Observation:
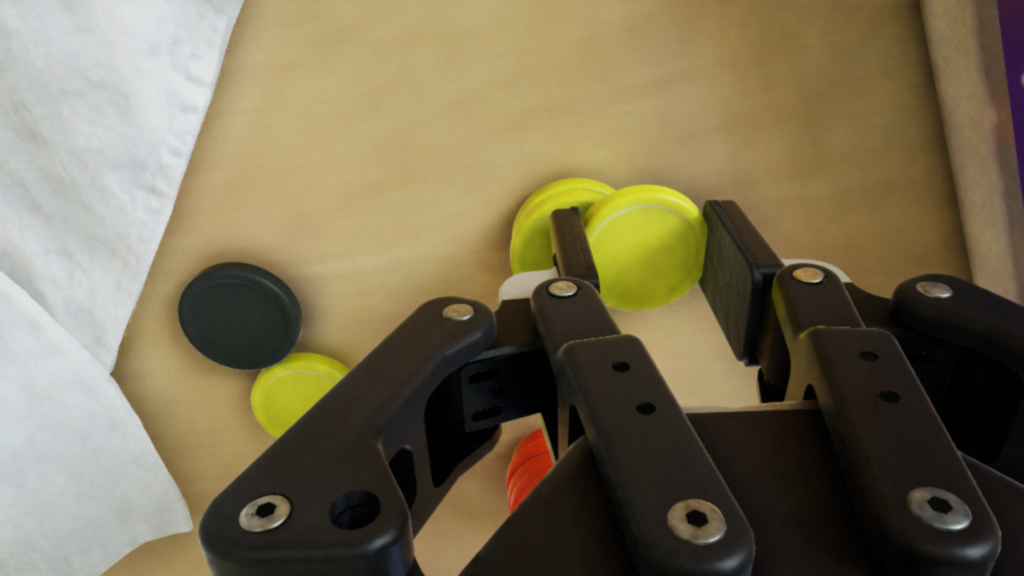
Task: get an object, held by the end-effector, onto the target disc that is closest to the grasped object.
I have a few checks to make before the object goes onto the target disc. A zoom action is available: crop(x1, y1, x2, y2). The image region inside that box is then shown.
crop(330, 0, 810, 480)
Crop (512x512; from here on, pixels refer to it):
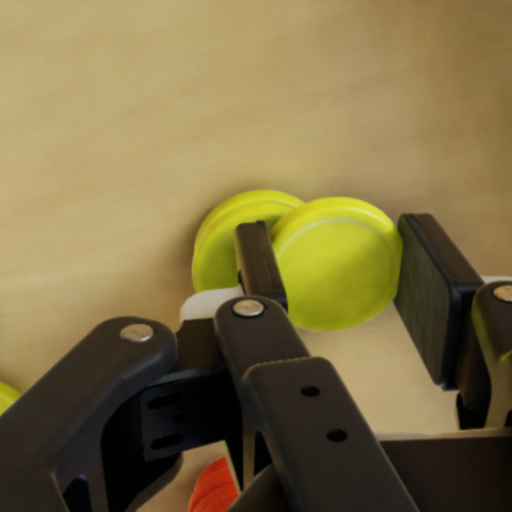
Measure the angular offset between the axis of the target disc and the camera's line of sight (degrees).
28.1
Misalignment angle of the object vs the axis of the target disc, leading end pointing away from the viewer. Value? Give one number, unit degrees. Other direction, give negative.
-3.4
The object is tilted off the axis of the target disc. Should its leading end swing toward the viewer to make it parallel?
no
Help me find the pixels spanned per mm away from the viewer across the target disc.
3.9
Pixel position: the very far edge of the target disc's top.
[278, 333]
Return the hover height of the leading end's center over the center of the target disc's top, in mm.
1.8
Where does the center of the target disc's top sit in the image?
[262, 276]
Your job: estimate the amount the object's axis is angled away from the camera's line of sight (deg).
31.6
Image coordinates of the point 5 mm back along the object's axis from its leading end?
[333, 272]
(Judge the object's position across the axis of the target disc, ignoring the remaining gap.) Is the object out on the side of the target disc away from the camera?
No
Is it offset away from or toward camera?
Toward
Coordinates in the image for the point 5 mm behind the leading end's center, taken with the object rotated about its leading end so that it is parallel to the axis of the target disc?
[332, 271]
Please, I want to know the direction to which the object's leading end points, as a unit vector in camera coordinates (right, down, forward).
[-0.02, -0.55, 0.84]
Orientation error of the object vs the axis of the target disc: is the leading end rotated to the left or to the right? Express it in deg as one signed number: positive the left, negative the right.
+0.3
